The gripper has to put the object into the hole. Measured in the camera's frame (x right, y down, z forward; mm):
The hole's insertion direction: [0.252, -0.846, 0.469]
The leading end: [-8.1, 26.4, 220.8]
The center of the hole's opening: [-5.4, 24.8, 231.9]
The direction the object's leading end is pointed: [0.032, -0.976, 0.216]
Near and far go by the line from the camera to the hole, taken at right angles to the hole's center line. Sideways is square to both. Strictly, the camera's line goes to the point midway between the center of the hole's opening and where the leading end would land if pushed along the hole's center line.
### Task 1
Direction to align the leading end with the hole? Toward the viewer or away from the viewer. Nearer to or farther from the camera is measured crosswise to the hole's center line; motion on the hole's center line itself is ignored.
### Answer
away
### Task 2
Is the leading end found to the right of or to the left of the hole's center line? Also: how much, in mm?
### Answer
2.1 mm left
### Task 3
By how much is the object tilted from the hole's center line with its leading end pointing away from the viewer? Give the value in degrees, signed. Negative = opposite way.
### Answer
-15
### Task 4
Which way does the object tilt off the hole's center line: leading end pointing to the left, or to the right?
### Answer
left
